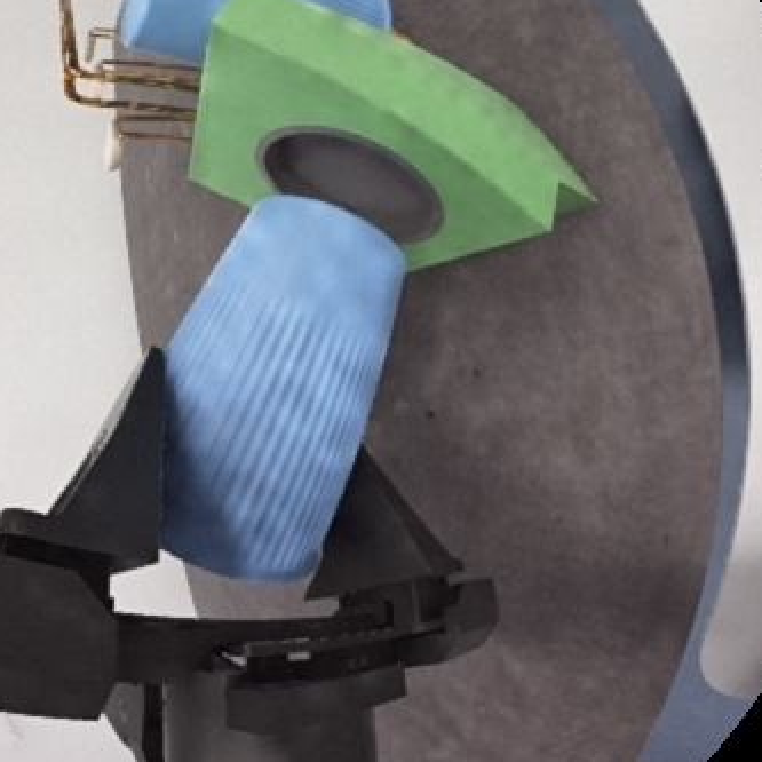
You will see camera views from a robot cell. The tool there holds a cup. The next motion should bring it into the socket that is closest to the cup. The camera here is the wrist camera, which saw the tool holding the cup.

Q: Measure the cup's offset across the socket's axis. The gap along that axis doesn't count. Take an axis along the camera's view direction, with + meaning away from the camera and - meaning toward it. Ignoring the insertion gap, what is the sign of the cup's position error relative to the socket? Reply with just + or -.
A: +

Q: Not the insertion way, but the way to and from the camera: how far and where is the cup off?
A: 6.8 mm too far from the camera

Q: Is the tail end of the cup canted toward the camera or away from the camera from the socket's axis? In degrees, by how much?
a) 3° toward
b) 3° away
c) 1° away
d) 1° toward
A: b

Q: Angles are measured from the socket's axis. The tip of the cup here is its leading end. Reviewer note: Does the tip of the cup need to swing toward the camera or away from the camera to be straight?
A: The tip needs to swing 3° away from the camera.
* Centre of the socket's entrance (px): (346, 192)
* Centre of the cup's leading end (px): (330, 236)
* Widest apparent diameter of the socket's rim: 181 px
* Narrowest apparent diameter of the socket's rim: 85 px
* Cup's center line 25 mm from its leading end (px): (304, 299)
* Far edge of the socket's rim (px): (333, 224)
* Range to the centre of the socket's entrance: 15.4 cm
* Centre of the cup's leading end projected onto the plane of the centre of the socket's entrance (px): (345, 200)
